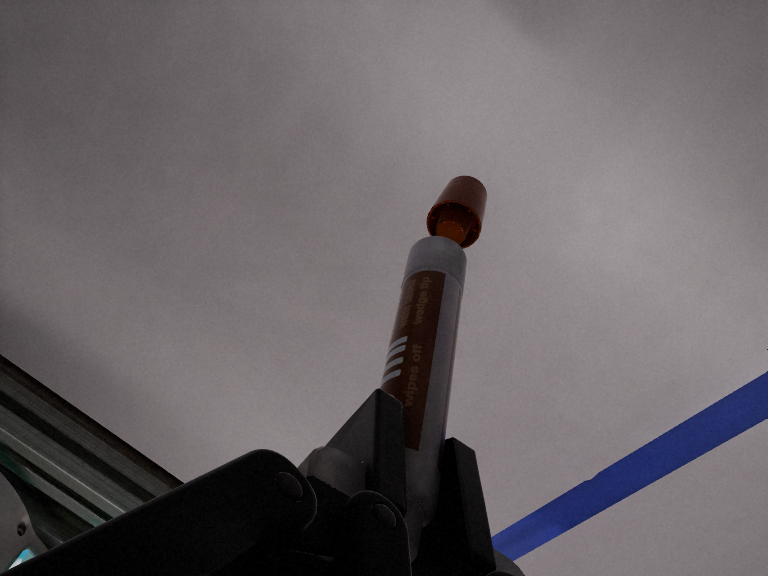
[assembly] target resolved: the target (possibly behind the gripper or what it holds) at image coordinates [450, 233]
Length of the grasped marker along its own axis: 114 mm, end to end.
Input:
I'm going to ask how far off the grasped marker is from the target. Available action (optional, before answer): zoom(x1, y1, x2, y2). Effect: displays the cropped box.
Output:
zoom(360, 180, 530, 350)
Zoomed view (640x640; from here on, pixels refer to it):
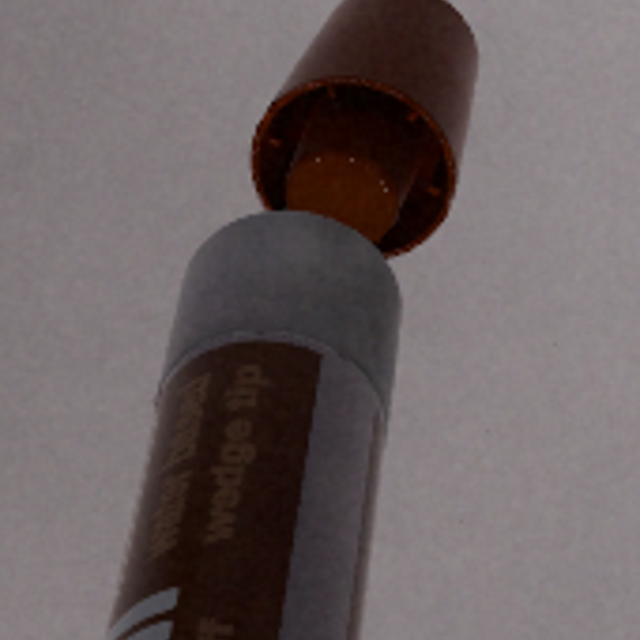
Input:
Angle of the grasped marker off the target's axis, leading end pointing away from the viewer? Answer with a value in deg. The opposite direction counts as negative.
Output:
-1
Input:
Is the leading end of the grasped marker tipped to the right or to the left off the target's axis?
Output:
left
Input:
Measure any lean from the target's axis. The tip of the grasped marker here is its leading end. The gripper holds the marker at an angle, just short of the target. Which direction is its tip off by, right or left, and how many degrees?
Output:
Left, 7 degrees
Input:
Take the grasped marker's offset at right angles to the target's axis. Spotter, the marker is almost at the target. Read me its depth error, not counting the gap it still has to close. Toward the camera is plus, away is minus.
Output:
+2.8 mm
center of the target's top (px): (340, 201)
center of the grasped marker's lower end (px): (291, 301)
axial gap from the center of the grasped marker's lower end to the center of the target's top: 21.6 mm
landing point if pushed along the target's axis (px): (343, 172)
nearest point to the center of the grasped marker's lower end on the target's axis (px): (287, 331)
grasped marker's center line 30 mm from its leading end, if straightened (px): (204, 516)
